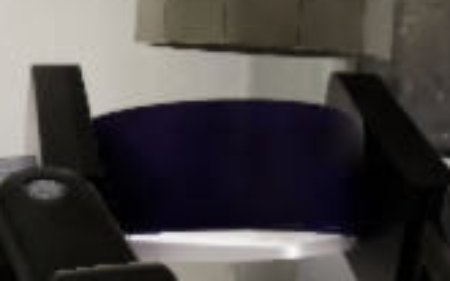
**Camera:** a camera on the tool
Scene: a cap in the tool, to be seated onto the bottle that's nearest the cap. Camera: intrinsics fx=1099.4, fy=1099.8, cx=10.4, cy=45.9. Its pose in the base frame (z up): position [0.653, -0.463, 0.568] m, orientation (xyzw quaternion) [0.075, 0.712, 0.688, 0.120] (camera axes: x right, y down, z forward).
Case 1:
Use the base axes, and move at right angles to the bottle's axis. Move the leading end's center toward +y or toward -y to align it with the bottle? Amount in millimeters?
Can't tell exactly from this view: probably between 21 mm -y and 2 mm +y. A closer look or another angle would help.
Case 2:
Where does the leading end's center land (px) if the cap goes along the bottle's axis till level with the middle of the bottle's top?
(218, 49)
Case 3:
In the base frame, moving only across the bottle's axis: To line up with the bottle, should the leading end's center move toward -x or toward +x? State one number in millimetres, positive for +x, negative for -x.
-6
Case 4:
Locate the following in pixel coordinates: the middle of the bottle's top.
(259, 51)
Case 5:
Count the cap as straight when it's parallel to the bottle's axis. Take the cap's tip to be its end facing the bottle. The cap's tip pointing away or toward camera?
away
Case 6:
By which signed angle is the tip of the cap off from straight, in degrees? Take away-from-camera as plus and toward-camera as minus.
+14°
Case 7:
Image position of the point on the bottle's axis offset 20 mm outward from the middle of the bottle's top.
(250, 193)
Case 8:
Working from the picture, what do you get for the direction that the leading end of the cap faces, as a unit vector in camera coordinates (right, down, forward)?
[0.02, -0.96, 0.29]
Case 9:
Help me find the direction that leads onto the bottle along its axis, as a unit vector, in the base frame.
[0.00, 0.00, -1.00]
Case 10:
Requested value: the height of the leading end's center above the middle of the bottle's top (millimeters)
11
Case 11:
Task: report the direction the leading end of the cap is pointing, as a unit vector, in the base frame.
[0.12, 0.24, -0.96]
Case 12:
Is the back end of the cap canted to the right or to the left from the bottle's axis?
Right
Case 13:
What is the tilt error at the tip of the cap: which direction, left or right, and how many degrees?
Left, 6°
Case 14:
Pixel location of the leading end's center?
(213, 129)
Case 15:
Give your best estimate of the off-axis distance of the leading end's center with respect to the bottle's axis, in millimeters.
6
